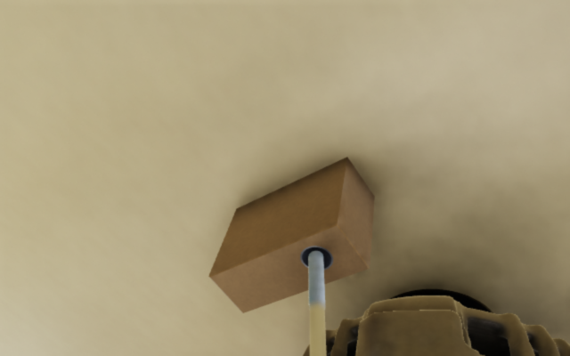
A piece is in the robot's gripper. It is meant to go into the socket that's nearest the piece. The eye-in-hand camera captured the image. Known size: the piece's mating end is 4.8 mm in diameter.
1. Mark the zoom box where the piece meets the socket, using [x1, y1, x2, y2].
[270, 190, 400, 320]
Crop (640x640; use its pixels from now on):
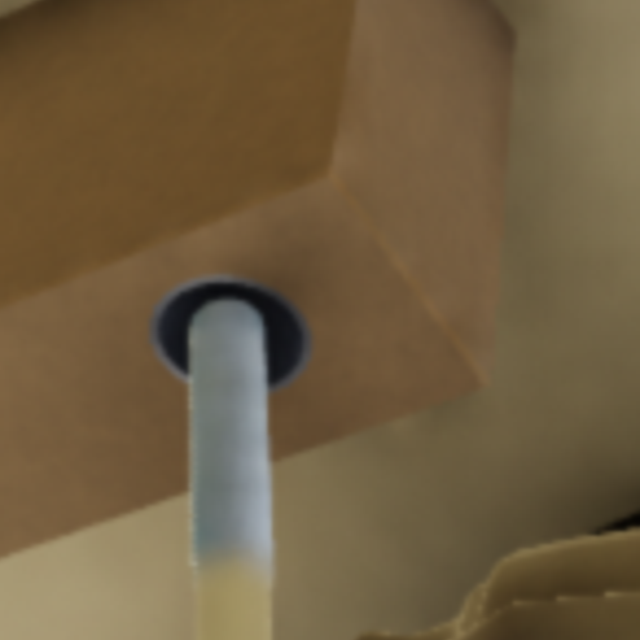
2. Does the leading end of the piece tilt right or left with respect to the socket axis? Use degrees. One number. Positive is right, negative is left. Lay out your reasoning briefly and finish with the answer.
Leading end at [227, 321]
20 mm back along its center line: [231, 529]
If it were straight, that would be at [184, 545]
The difference has a component of 43.4 px right
At about 16.86 px/mm, that's 43.4 / 16.86 = 2.6 mm
Its rear end leans asin(2.6 / 20) = 7° that way, so its leading end points left
Answer: -7
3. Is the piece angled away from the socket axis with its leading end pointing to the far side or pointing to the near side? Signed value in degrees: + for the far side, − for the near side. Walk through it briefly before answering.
If it were straight, the piece would be seen about 43° from end-on
It's seen about 38° from end-on
Its rear end leans 43 - 38 = 5° to the near side, so its leading end points to the far side
Answer: +5
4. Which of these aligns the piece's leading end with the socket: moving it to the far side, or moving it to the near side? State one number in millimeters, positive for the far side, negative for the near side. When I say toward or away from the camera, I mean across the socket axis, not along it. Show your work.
Leading end at [227, 321], socket at [230, 337]
Gap along the axis ≈ 0.8 mm
Pushed straight in, it lands at [228, 313]
Its miss has a component of 23.1 px to the near side
Scale that way ≈ 11.05 px/mm
Offset = 23.1 / 11.05 = 2.1 mm
Answer: +2.1
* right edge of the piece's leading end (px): [263, 325]
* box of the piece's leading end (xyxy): [190, 292, 263, 350]
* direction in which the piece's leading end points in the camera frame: [0.04, -0.49, 0.87]
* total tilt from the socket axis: 9°
